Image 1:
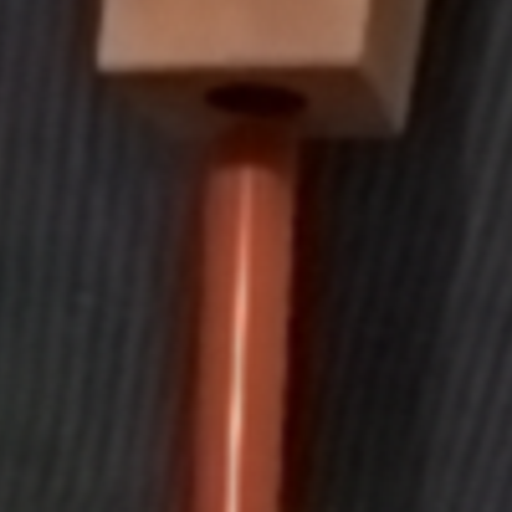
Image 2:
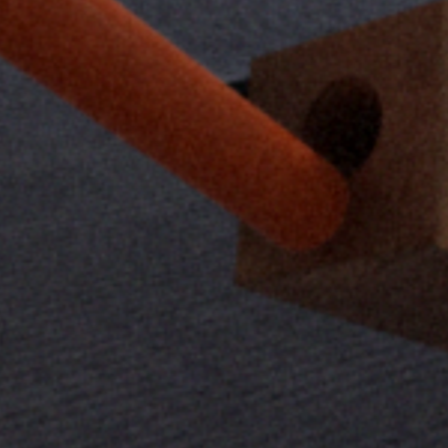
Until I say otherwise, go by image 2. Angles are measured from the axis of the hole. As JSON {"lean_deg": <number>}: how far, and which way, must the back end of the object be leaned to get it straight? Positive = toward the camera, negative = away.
{"lean_deg": -5}
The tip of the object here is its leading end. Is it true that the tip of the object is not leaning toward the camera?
Yes
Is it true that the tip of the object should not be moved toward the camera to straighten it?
No
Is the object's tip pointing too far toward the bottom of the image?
Yes
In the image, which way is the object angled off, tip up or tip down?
Tip down
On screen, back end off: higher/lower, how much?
Higher, 11°
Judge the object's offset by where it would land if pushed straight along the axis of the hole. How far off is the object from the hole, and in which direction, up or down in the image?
7.2 mm down
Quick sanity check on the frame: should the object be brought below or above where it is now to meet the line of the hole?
Above
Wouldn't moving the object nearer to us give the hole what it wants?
No
